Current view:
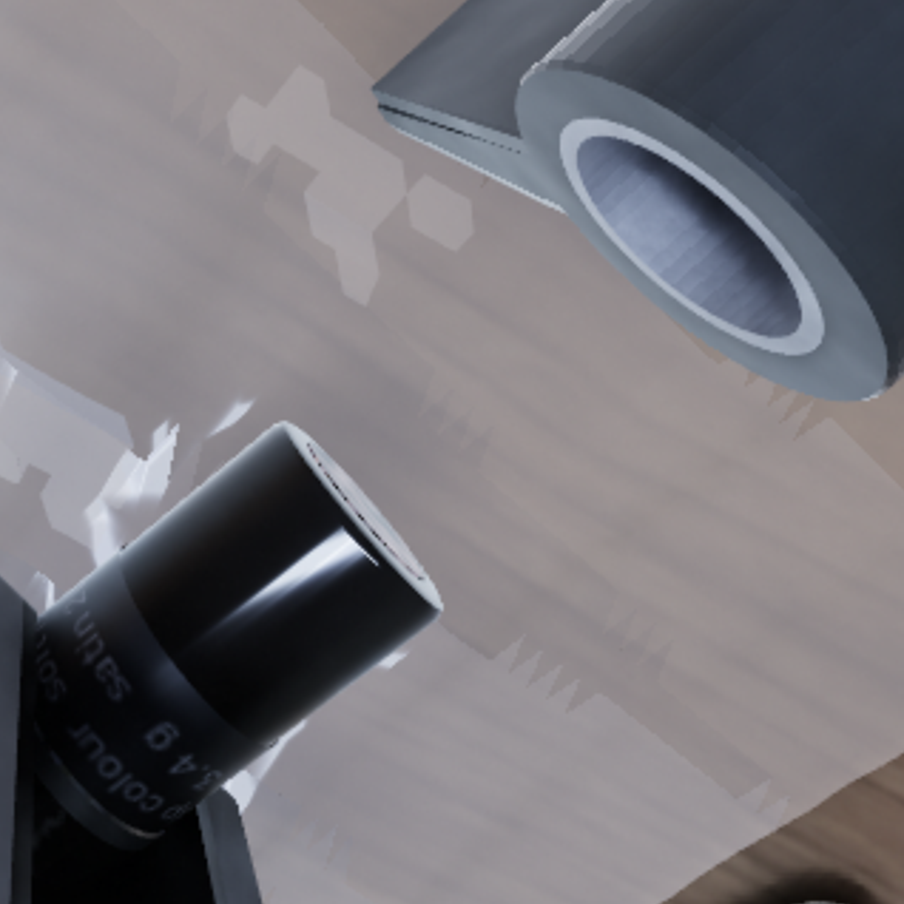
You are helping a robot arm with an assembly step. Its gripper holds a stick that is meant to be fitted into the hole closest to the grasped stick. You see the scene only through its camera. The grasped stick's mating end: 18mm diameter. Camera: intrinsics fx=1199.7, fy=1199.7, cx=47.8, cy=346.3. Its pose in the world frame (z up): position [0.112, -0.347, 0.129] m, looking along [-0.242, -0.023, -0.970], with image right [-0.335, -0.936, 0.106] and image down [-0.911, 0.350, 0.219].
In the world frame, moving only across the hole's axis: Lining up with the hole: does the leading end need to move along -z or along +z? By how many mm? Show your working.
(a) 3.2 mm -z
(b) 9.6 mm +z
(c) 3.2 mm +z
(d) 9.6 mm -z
Move toward the bottom of the picture ≈ 0.2 mm, along [-0.81, -0.33, 0.49]
Move to the far side ≈ 3.8 mm, along [-0.45, -0.19, -0.87]
z: 0.2 × 0.49 + 3.8 × -0.87 = -3.2 mm
=> a
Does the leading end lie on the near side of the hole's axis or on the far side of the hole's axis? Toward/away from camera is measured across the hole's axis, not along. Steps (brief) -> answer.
Leading end at (367, 508), hole at (681, 237)
Gap along the axis ≈ 31.0 mm
Pushed straight in, it lands at (693, 222)
Its miss has a component of 19.1 px to the near side
Scale that way ≈ 5.08 px/mm
Offset = 19.1 / 5.08 = 3.8 mm
=> near side
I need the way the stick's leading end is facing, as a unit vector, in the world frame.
[0.40, -0.91, 0.13]
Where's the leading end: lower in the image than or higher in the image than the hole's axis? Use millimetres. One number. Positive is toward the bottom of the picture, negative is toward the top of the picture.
-0.2
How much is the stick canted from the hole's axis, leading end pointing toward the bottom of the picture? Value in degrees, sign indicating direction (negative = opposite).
+3
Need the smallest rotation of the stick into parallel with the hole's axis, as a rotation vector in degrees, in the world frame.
[7, 3, -1]
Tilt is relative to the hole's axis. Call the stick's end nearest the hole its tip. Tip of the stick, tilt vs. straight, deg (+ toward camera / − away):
7°
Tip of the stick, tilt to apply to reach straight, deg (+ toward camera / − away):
-7°
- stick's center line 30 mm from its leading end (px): (67, 745)
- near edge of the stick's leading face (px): (356, 516)
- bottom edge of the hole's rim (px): (790, 335)
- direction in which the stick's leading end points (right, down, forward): [0.73, -0.65, -0.20]
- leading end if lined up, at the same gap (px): (368, 512)
